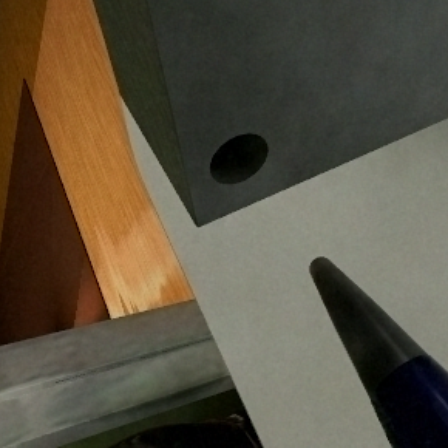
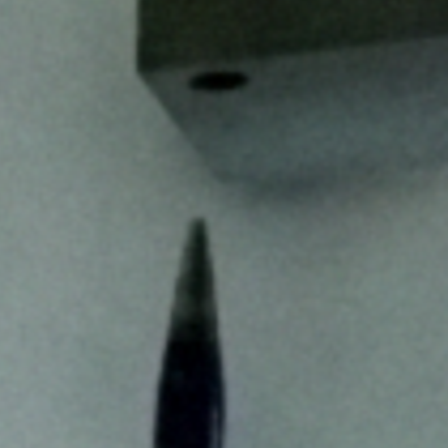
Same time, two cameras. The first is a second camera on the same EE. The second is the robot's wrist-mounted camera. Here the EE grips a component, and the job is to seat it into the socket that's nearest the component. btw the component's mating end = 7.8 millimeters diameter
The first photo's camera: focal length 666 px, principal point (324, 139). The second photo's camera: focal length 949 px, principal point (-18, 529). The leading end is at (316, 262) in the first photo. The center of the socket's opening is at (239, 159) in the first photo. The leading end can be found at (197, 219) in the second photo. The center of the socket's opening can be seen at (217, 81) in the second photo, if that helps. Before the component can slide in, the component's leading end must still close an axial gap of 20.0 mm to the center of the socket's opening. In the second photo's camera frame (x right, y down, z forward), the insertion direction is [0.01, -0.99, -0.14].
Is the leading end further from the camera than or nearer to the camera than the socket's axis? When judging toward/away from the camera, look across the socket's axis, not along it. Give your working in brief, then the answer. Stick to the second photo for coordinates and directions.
The second photo: leading end at (197, 219), socket at (217, 81)
The first photo: leading end at (316, 262), socket at (239, 159)
Let g be the gap along the axis, d the offset away from the second photo's camera, and s the offset to the right in the second photo
s ≈ -2.2 mm
In the second photo it looks 19.7 mm out along the axis: 0.96 g + 0.29 d = 19.7
In the first photo it looks 0.5 mm across the axis (right is positive): 0.88 d + 0.48 s = 0.5
Solving: g = 20.0 mm, d = 1.8 mm
=> Further
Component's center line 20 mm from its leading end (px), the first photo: (408, 388)
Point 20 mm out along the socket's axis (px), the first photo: (307, 255)
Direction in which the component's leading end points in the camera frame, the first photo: [-0.52, -0.59, 0.62]
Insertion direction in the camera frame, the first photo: [-0.51, -0.59, 0.62]
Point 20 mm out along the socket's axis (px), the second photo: (212, 216)
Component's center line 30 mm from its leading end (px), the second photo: (189, 409)
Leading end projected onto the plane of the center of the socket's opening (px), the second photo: (202, 86)
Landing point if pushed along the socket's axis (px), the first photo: (249, 168)

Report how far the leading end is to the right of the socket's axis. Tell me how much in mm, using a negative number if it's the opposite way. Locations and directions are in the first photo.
+0.5

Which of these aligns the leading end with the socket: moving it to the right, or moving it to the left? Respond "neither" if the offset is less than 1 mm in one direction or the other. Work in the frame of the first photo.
neither

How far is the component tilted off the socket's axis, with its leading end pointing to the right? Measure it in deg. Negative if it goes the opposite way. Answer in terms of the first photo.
0
